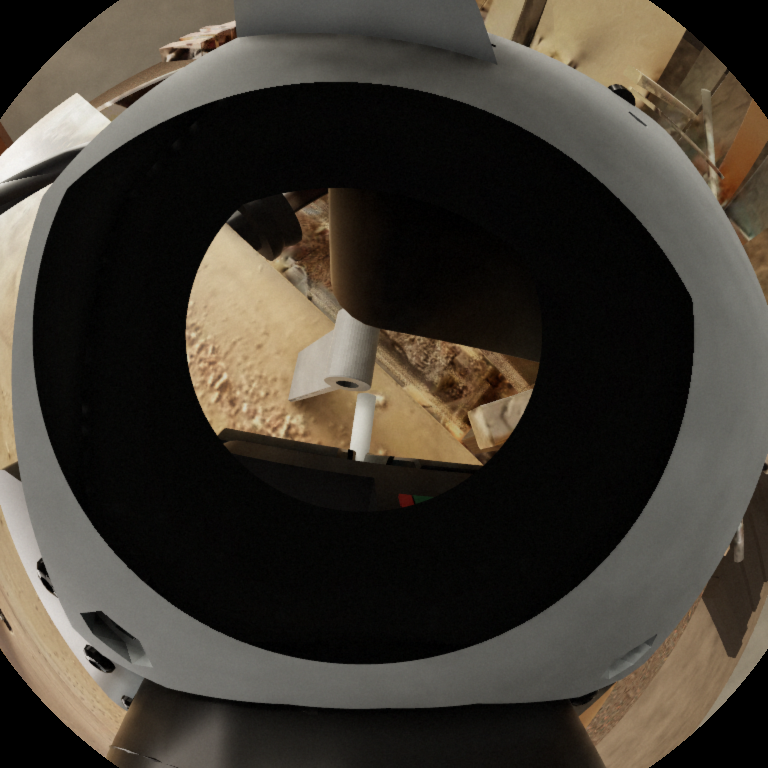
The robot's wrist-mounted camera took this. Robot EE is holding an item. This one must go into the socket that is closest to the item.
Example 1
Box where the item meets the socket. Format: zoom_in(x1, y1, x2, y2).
zoom_in(330, 360, 430, 460)
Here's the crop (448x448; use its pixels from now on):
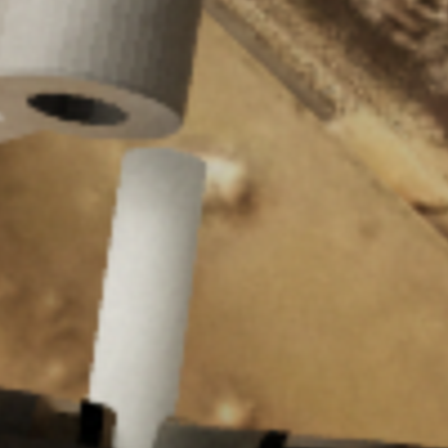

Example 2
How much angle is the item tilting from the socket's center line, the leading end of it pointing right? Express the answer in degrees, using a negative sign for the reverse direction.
-1

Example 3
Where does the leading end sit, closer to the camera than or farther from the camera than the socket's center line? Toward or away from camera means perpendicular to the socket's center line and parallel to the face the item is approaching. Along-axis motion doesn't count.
farther
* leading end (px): [165, 161]
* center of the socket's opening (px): [77, 109]
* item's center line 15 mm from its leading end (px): [143, 319]
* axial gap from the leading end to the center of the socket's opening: 2 mm
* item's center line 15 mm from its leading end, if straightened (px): [140, 320]
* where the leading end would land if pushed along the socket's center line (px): [169, 135]
